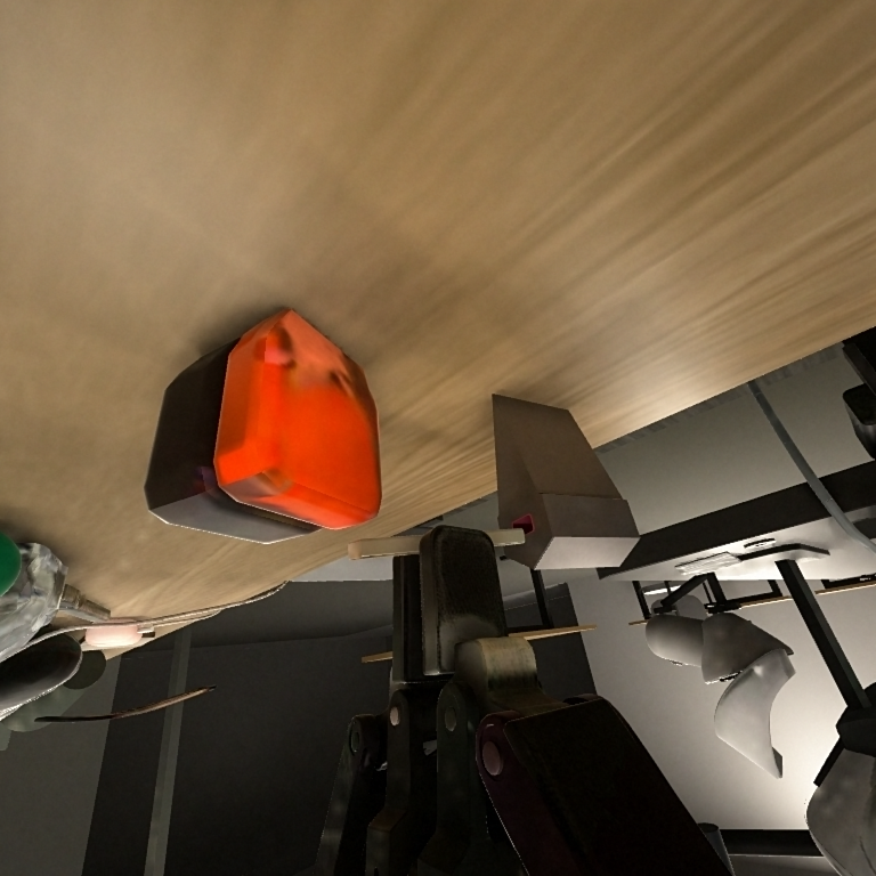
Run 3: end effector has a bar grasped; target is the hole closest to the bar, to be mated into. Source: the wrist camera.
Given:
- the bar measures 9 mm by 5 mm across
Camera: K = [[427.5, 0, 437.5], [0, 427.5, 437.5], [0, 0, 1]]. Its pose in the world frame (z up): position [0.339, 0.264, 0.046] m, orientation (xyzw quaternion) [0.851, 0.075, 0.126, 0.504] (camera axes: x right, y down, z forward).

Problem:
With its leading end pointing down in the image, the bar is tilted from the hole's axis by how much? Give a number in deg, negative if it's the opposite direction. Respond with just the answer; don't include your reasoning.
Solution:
-4

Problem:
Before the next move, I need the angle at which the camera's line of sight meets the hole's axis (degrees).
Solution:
49°

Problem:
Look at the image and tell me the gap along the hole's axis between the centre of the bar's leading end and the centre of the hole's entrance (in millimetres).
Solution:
3.3 mm

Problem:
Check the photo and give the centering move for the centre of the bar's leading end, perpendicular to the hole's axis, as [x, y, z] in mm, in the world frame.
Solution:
[0.3, 1.0, -3.3]

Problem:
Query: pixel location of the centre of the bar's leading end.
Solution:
(515, 536)

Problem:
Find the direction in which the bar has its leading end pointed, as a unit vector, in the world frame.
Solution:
[0.95, -0.30, -0.08]

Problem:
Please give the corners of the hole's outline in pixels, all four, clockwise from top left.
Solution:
(512, 523), (529, 514), (533, 530), (515, 538)

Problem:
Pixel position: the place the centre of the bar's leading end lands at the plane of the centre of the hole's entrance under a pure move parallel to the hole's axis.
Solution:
(522, 536)

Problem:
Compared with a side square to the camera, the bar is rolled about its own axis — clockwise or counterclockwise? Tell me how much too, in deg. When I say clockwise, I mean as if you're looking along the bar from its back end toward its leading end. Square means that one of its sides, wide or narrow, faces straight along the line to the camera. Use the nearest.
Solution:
counterclockwise, 2°

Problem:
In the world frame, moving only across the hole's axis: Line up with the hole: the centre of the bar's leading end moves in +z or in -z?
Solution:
-z

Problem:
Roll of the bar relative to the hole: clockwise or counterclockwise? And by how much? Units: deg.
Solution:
clockwise, 11°

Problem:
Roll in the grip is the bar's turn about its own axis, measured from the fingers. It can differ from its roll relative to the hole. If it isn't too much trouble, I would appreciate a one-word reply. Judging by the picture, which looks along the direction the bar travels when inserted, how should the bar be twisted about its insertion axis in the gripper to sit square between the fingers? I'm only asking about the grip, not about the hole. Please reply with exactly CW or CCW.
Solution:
CCW

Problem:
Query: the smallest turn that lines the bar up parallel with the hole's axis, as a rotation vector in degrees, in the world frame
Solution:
[-1, -5, 3]

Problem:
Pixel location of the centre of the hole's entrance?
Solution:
(522, 526)

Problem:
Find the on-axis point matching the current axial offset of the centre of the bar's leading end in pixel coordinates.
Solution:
(515, 526)

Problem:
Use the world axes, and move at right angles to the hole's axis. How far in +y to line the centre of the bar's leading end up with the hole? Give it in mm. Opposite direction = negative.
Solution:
+1.0

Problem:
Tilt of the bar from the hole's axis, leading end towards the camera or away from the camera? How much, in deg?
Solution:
away, 4°

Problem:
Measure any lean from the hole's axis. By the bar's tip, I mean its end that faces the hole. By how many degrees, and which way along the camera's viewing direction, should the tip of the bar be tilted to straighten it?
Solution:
4° toward the camera

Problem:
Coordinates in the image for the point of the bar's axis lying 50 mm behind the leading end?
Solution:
(385, 547)
